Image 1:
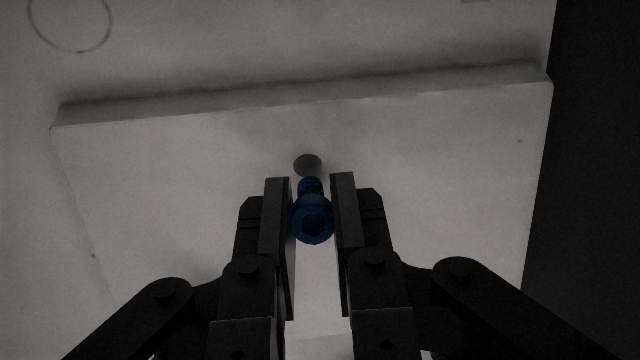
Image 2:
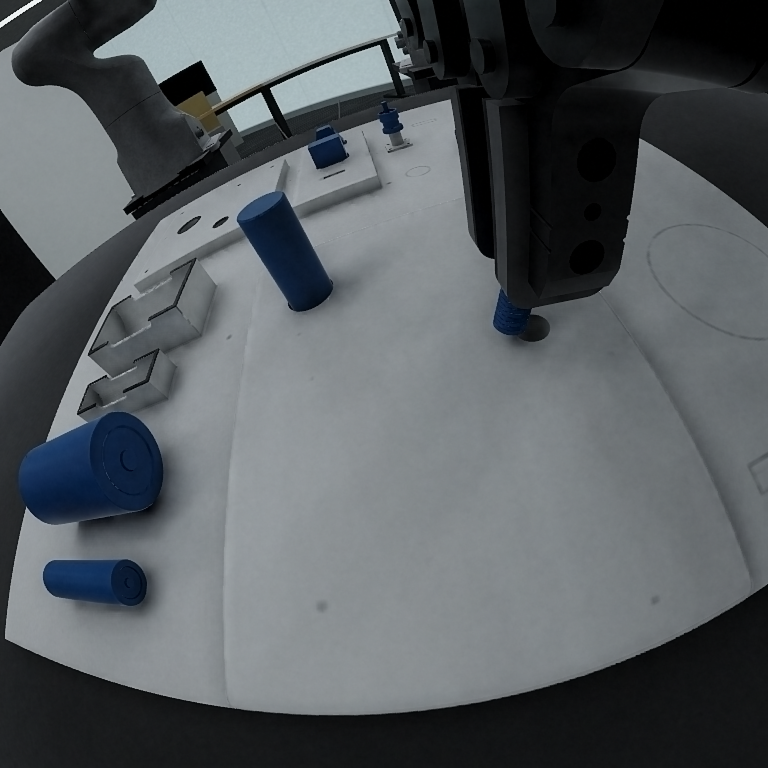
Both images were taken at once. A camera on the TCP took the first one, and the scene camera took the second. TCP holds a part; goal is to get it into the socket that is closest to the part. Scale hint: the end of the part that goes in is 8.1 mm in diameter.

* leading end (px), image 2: x=509, y=324
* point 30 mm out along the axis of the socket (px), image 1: x=313, y=229
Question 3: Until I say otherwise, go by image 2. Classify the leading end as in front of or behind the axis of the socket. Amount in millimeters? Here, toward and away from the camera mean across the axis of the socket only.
2 mm in front
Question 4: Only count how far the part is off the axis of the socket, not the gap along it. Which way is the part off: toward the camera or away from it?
Toward the camera, 2 mm.
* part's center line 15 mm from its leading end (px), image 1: x=311, y=205
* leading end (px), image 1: x=310, y=187
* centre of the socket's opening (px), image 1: x=307, y=165
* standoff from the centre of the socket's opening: 3 mm
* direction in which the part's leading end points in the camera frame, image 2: [0.02, 0.63, 0.78]
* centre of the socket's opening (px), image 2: x=531, y=327
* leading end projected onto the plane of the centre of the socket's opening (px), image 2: x=510, y=334
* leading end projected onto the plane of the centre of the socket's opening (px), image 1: x=309, y=180
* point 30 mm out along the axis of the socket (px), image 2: x=525, y=222
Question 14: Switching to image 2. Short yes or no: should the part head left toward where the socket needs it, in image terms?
No
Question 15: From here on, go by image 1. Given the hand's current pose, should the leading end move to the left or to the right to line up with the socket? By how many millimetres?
0 mm
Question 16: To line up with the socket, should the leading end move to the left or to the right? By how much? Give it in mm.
0 mm
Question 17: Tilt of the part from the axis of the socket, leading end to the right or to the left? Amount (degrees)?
0°
